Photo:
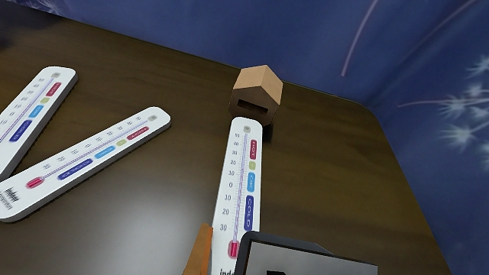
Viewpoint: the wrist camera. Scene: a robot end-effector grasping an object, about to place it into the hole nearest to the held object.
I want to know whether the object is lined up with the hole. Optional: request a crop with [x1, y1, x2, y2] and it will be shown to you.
[120, 70, 310, 260]
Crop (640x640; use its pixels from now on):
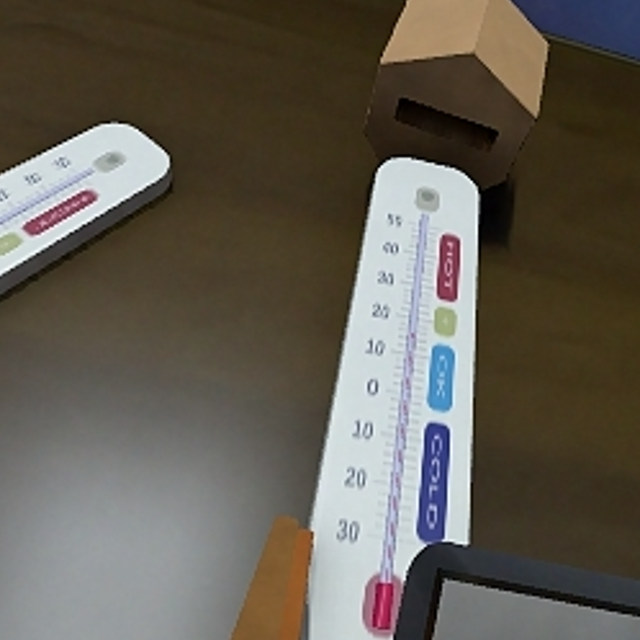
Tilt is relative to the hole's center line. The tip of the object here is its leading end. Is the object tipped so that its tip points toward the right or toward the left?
Its tip points toward the left.
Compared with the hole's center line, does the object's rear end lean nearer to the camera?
Yes
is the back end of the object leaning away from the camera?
no
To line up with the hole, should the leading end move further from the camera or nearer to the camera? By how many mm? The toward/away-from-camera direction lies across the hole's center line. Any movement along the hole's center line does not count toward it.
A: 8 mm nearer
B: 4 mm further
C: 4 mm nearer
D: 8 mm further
A
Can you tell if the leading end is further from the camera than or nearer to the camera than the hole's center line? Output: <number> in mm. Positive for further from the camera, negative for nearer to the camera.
+8
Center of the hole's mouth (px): x=445, y=125
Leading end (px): x=427, y=171
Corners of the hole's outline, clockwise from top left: x=399, y=96, x=500, y=131, x=489, y=153, x=393, y=120
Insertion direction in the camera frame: [0.21, -0.72, 0.66]
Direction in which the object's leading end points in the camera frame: [0.08, -0.73, 0.68]
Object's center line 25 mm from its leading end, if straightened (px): x=409, y=232
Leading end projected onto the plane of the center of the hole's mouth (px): x=436, y=144
